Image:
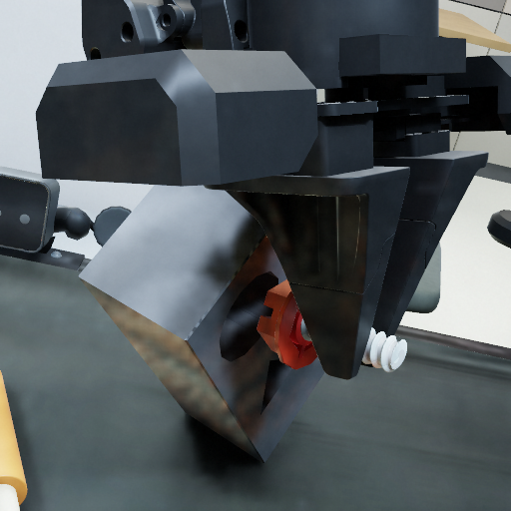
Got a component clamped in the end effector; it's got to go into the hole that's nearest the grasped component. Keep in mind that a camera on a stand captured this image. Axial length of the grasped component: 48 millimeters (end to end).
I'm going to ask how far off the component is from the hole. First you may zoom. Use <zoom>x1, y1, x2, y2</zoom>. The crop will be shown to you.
<zoom>140, 170, 400, 430</zoom>
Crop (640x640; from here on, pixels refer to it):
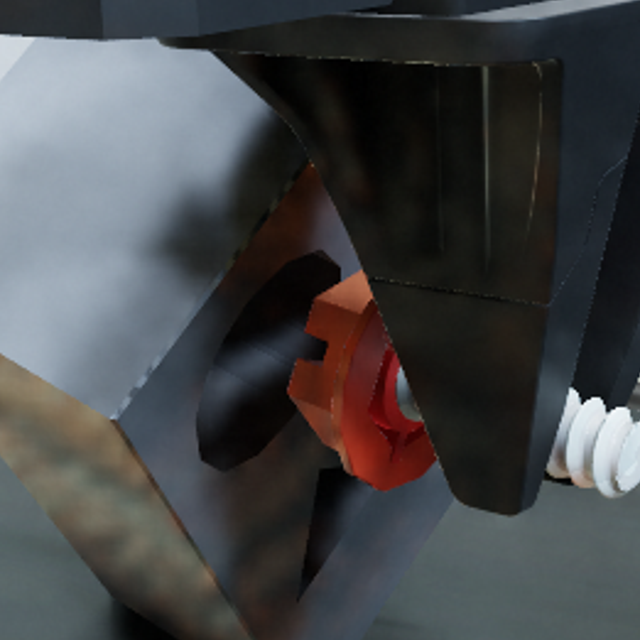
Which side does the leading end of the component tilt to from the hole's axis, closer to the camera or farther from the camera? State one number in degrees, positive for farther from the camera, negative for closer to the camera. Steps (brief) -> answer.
If it were straight, the component would be seen about 68° from end-on
It's seen about 55° from end-on
Its tail end leans 68 - 55 = 13° closer to the camera, so its leading end points farther from the camera
Answer: 13
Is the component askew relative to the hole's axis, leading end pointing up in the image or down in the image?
down
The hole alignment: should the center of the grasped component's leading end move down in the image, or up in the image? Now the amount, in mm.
down, 6.6 mm
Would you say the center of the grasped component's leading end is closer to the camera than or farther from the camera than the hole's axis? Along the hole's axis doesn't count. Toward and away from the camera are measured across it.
farther
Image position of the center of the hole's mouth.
(272, 361)
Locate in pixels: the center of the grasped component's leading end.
(348, 351)
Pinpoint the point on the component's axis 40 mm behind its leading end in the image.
(581, 439)
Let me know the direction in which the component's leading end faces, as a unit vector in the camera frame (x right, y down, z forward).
[-0.75, -0.24, 0.62]
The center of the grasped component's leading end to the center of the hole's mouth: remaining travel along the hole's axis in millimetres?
6.0 mm
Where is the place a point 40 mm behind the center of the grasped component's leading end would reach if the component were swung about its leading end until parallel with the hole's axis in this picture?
(589, 481)
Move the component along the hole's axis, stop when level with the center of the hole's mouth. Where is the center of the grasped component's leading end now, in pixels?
(314, 333)
